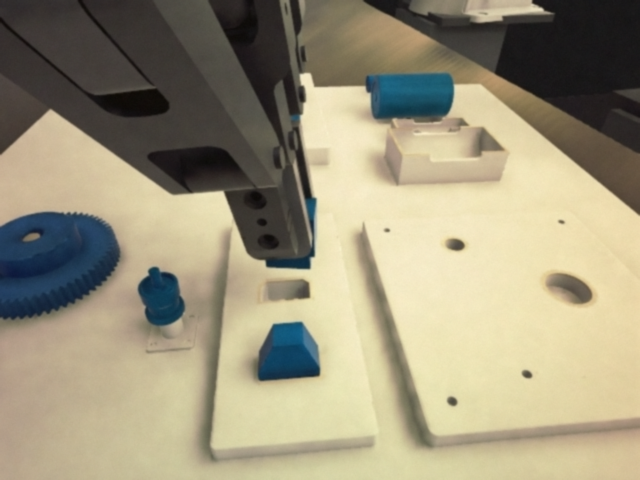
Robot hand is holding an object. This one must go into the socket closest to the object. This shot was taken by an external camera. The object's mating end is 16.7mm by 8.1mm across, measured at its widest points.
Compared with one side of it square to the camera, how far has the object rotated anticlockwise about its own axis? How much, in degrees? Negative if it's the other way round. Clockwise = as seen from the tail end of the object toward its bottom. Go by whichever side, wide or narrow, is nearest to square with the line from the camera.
-10

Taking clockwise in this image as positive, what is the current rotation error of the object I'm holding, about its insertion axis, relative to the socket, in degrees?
+10°

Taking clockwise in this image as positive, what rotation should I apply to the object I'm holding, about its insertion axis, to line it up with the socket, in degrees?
-10°

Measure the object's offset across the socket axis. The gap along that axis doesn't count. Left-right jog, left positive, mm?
2.3 mm

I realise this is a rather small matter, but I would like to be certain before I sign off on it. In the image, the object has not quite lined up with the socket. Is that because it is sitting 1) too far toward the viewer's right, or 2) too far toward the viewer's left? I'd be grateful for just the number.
1

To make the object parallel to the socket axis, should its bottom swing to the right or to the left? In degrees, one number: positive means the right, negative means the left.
-2

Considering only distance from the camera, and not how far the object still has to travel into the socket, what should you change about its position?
Move it farther from the camera

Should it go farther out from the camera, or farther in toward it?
Farther out from the camera, 1.9 mm.

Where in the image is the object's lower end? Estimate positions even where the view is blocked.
(289, 261)

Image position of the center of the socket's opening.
(285, 289)

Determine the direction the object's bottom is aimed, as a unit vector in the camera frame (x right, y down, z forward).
[0.01, 0.73, 0.68]

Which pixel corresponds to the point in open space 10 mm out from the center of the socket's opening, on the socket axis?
(284, 271)

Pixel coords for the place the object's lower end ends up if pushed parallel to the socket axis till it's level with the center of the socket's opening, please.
(290, 292)

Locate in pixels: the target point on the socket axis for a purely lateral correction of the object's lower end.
(283, 257)
